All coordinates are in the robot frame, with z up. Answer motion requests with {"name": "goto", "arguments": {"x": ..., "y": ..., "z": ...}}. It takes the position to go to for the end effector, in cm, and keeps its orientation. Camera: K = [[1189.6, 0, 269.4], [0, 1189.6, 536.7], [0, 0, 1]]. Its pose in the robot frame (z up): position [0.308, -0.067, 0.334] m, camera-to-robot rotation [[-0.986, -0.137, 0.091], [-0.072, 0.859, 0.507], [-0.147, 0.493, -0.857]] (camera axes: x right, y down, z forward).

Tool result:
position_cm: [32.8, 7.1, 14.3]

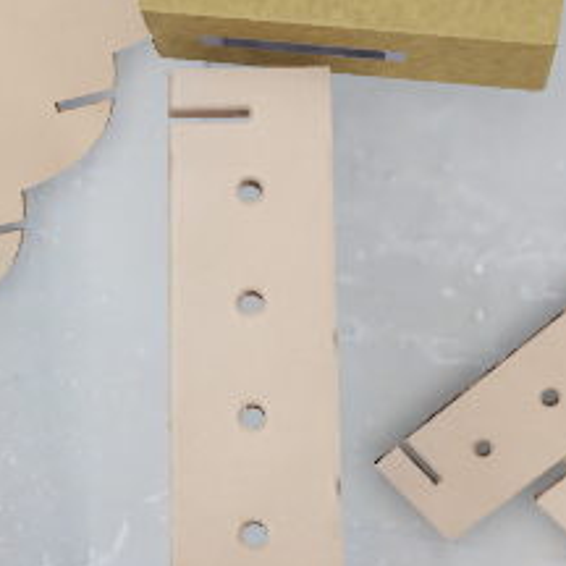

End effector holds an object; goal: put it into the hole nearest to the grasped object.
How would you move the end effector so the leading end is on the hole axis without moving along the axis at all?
{"name": "goto", "arguments": {"x": 31.7, "y": 6.9, "z": 14.6}}
